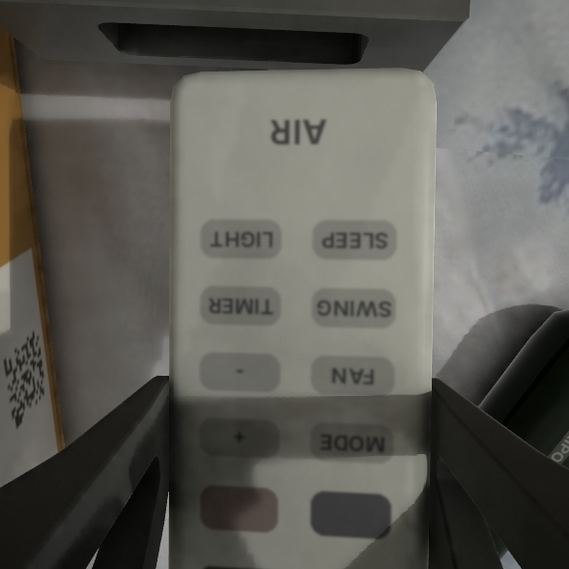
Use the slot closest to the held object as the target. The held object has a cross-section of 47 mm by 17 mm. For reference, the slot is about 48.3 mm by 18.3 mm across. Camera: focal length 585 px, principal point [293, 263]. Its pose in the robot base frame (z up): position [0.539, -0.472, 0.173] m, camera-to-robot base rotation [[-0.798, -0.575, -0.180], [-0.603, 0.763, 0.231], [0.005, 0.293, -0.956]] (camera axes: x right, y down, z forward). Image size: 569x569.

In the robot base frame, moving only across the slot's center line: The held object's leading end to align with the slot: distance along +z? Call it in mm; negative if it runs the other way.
-2.6
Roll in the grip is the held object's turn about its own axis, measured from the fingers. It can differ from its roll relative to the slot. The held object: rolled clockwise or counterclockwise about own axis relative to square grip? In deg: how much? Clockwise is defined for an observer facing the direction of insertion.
counterclockwise, 7 degrees
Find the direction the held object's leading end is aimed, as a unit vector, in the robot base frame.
[0.57, -0.78, -0.26]
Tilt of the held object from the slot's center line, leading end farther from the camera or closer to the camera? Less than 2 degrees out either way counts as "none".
none
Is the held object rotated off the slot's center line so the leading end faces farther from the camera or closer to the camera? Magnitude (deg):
farther, 1 degree
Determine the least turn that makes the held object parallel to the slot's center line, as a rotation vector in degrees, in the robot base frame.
[-1, 0, -2]
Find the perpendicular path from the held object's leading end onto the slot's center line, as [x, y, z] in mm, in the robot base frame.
[10.1, 7.8, -2.6]
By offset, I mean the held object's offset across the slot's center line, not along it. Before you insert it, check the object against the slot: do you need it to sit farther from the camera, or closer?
Farther
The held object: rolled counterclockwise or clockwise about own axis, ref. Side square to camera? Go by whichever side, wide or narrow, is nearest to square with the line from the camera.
counterclockwise
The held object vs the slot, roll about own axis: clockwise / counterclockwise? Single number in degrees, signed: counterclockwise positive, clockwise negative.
6
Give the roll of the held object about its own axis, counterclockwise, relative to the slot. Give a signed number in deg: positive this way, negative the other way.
6
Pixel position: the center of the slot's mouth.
[236, 45]
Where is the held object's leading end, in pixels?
[303, 78]
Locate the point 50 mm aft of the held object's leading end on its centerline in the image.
[300, 347]
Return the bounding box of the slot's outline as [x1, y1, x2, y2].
[92, 21, 371, 65]
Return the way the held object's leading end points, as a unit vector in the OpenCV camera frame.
[0.01, -1.00, -0.03]
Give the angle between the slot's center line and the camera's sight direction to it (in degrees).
72 degrees
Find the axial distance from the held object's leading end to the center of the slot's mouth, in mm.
6.4 mm
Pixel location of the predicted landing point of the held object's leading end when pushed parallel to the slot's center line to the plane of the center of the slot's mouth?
[304, 43]
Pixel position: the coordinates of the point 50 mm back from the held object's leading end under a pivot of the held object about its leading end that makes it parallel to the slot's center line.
[293, 347]
